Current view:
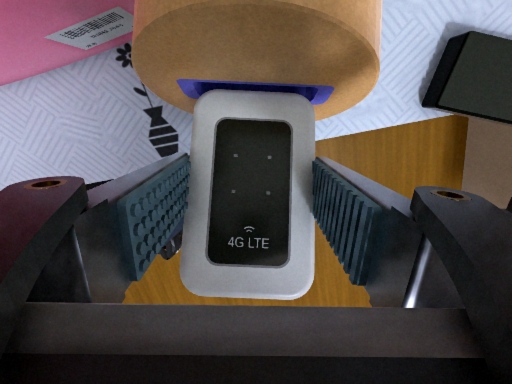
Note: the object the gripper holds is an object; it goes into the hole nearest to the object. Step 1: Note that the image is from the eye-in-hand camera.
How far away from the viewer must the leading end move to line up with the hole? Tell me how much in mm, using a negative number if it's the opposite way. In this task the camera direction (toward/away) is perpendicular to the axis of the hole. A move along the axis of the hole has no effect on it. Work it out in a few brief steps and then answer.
Leading end at (255, 97), hole at (255, 93)
Gap along the axis ≈ 2.2 mm
Pushed straight in, it lands at (255, 92)
Its miss has a component of 0.3 px toward the viewer
Scale that way ≈ 0.9 px/mm
Offset = 0.3 / 0.9 = 0.3 mm
So: 0.3

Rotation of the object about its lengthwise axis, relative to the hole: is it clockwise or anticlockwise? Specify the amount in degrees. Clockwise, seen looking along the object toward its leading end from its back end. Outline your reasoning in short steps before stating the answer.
Across its leading end, its midline runs from (209, 94) to (301, 99)
Matched to the hole, that would run from (209, 95) to (301, 99)
So it's rolled about 1° clockwise
So: 1° clockwise

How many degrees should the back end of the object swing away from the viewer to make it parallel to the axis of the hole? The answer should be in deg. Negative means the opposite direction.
7

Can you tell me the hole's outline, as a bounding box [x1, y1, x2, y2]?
[193, 81, 316, 102]

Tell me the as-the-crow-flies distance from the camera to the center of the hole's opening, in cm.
12.7 cm

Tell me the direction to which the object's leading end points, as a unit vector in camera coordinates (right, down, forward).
[0.04, -0.99, 0.16]
